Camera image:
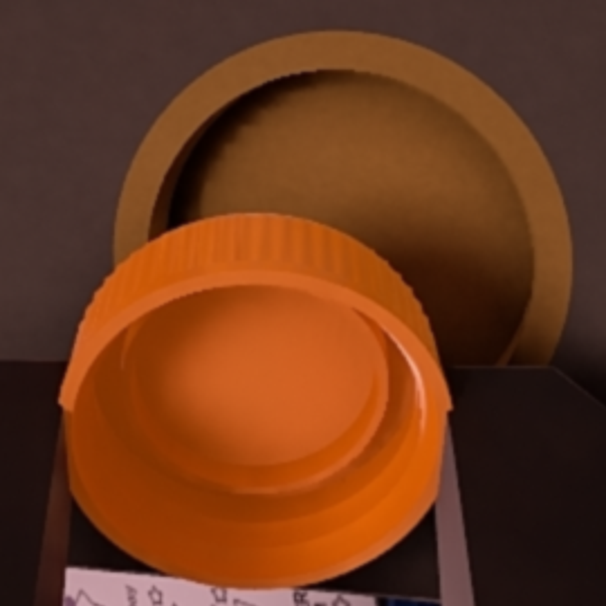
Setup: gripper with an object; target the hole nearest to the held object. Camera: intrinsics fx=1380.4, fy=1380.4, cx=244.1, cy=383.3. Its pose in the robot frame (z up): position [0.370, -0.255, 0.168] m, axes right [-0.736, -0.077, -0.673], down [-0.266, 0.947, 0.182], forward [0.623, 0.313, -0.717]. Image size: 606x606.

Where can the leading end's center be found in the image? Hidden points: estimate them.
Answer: [254, 363]
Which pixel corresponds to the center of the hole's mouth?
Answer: [334, 269]
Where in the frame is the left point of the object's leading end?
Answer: [79, 372]
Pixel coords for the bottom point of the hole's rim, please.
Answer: [331, 452]
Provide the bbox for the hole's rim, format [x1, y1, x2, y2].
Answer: [147, 71, 533, 452]
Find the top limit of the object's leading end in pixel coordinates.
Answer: [255, 204]
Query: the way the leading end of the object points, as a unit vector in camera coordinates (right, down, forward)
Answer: [0.01, -0.57, 0.82]
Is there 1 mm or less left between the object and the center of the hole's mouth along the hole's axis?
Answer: no
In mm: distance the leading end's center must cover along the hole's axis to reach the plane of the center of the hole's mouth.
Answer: 14.4 mm
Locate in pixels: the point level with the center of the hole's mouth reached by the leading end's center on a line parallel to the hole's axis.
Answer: [286, 321]
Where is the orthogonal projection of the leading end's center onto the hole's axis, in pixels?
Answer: [307, 306]
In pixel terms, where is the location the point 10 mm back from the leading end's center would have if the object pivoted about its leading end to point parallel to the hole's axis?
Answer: [227, 398]
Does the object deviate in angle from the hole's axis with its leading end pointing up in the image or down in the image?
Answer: up
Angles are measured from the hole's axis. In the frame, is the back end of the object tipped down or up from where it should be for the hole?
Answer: down
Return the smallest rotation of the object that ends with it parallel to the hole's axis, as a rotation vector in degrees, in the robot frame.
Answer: [14, 13, 8]
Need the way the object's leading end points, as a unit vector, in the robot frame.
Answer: [0.66, -0.28, -0.70]
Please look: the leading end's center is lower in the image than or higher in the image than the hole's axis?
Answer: lower
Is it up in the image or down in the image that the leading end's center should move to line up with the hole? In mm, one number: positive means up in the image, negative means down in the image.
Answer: +5.2
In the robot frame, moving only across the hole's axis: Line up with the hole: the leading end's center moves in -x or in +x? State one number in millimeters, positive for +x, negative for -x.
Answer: -3.5
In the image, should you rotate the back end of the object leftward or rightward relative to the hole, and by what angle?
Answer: Leftward, 12°
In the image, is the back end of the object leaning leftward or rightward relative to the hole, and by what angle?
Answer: Rightward, 12°
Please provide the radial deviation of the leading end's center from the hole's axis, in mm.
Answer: 6.9 mm
